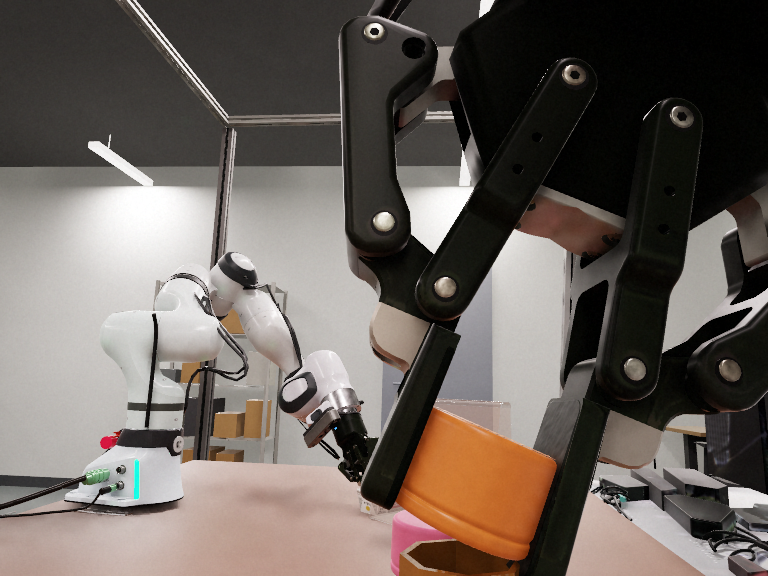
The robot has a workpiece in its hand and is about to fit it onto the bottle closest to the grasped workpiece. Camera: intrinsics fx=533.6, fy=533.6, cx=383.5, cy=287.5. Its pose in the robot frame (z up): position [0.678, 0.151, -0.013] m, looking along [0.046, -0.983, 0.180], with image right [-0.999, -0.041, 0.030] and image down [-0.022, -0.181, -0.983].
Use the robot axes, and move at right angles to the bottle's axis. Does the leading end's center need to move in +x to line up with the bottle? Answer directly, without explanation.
no
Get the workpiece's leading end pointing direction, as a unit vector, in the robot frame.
[0.37, 0.01, -0.93]
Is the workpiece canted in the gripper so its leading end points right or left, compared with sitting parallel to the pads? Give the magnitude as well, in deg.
0°
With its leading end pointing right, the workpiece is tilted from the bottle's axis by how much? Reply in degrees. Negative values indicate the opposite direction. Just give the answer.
-22
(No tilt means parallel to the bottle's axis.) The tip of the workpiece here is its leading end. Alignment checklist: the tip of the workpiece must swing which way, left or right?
right
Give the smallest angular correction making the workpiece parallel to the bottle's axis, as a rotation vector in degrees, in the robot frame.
[-1, 22, 0]
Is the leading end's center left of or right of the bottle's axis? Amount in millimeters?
left, 1.7 mm
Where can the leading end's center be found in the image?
[453, 523]
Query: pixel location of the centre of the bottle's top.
[461, 555]
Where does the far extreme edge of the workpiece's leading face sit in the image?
[453, 510]
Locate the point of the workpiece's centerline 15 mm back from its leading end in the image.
[479, 456]
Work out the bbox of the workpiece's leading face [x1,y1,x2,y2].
[386, 489, 524, 563]
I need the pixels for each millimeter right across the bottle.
4.8
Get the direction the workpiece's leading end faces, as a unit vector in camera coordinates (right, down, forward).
[-0.40, 0.90, -0.16]
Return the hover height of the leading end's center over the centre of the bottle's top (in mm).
6.4 mm
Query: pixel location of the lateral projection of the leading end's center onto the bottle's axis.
[461, 523]
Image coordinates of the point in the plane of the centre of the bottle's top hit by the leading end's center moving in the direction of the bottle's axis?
[453, 556]
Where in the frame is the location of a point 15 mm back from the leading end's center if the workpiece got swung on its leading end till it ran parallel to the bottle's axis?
[454, 450]
